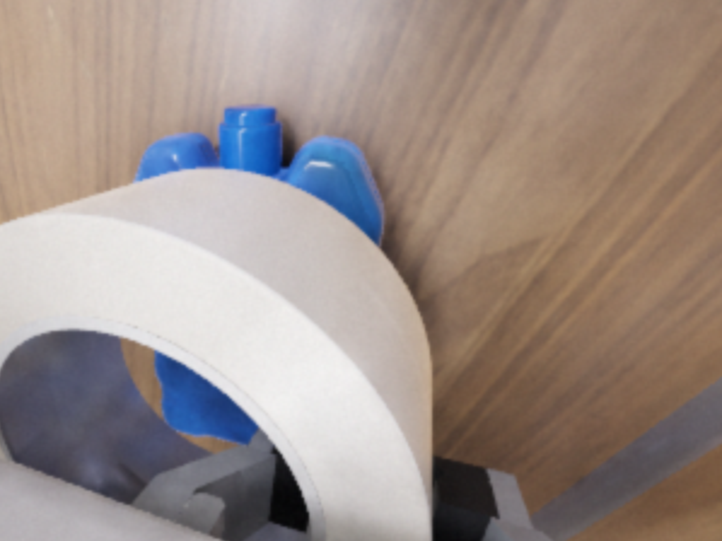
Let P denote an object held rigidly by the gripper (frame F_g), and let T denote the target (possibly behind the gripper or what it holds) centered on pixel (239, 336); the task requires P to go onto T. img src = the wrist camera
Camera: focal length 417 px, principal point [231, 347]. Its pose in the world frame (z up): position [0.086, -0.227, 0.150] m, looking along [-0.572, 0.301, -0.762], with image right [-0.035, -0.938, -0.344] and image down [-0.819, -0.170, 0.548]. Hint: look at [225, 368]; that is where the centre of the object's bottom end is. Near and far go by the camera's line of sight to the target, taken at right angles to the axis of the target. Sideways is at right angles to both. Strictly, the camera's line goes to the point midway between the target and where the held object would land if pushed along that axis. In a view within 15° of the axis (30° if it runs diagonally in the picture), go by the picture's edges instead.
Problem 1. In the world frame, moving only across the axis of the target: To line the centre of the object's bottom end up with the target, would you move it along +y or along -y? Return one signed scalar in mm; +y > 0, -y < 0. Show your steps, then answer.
Move right ≈ -1.7 mm, along [-0.46, -0.89, 0.00]
Move to the far side ≈ 9.4 mm, along [-0.89, 0.46, 0.00]
y: -1.7 × -0.89 + 9.4 × 0.46 = 5.8 mm
Final answer: +5.8
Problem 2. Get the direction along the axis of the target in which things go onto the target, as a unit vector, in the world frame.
[0.00, 0.00, -1.00]
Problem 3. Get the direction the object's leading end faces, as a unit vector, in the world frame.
[-0.07, -0.04, -1.00]
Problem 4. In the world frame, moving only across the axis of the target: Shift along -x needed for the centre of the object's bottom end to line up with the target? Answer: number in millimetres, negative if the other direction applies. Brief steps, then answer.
Move right ≈ -1.7 mm, along [-0.46, -0.89, 0.00]
Move to the far side ≈ 9.4 mm, along [-0.89, 0.46, 0.00]
x: -1.7 × -0.46 + 9.4 × -0.89 = -7.6 mm
Final answer: +7.6
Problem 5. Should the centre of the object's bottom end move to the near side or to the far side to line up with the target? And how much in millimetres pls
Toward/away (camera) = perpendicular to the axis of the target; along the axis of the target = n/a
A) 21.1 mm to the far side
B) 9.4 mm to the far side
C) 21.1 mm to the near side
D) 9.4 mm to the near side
B
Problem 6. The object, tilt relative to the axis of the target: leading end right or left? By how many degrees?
4° right
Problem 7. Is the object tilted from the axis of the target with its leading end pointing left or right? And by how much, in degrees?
4° right
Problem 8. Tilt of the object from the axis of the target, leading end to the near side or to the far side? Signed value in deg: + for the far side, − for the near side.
+3
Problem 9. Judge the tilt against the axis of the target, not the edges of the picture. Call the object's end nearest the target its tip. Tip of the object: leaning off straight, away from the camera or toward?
Away
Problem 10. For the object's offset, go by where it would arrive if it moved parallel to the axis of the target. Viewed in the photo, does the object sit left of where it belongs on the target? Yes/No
No
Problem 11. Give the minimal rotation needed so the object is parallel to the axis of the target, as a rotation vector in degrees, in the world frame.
[2, -4, 0]
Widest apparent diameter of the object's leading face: 386 px
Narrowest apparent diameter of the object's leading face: 303 px
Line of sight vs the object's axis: 41°
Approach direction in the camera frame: [0.34, -0.55, 0.76]
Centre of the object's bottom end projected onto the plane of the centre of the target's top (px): [253, 321]
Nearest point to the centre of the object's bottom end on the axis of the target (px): [209, 384]
